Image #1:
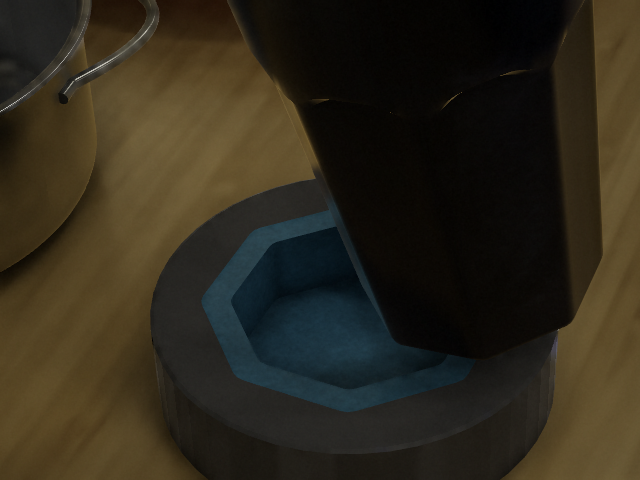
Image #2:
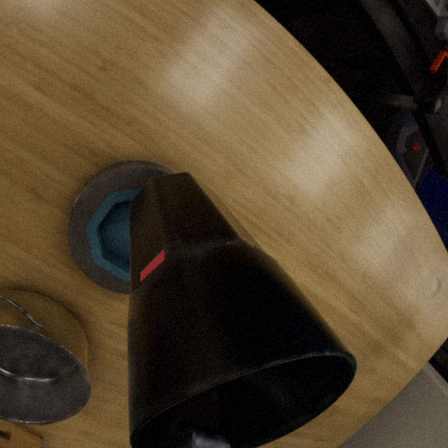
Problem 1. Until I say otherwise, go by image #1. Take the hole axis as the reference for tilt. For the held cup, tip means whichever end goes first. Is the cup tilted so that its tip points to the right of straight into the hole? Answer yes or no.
yes
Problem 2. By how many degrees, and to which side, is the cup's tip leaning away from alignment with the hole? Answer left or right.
10 degrees, right
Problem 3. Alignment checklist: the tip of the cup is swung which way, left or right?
right
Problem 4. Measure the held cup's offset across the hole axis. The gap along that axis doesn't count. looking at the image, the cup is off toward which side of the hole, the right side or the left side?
the right side
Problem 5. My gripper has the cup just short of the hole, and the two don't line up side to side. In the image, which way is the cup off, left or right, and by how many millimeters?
Right, 29.0 mm
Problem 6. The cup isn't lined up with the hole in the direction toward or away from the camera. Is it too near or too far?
Too near
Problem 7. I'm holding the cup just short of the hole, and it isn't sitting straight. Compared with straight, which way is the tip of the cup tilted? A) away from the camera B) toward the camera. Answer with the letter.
A
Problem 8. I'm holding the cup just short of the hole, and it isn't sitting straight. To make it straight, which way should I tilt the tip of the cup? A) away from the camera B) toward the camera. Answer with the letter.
B
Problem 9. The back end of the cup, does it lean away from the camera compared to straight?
No
